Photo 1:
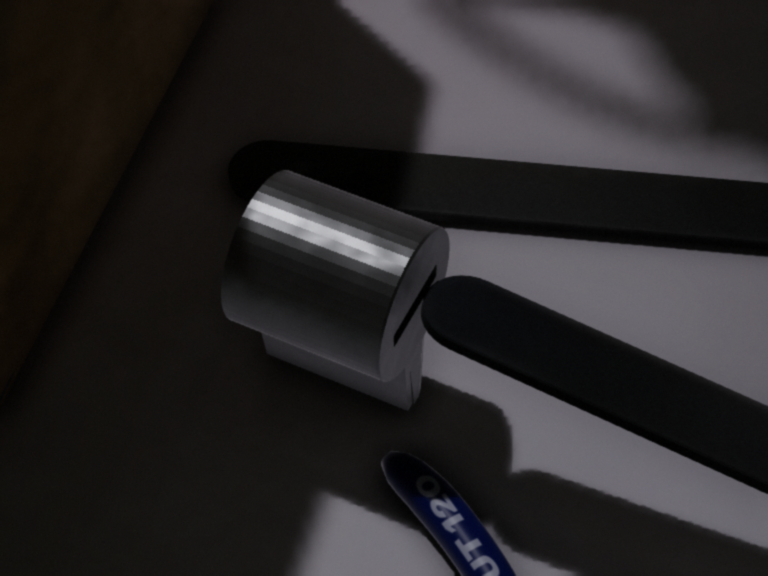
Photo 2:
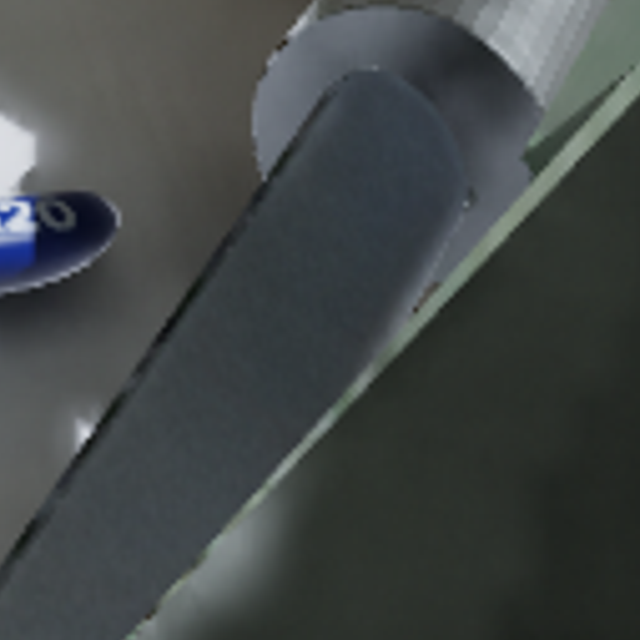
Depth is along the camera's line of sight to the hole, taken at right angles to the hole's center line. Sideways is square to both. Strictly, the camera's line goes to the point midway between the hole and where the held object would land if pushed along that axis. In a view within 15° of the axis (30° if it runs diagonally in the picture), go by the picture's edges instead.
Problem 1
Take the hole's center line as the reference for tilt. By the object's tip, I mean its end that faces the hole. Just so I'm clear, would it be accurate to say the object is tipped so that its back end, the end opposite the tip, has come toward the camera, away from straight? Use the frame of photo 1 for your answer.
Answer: No

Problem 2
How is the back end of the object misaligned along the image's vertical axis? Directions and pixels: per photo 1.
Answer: Tilted down

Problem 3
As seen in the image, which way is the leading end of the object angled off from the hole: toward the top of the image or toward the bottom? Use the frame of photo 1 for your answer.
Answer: top

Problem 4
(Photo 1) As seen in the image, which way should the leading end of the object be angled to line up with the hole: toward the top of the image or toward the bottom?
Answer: bottom

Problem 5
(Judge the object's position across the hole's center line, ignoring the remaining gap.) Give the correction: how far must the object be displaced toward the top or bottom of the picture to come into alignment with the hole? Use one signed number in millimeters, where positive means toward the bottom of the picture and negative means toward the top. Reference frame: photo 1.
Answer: +3.1 mm

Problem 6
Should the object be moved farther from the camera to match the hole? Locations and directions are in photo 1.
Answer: Yes
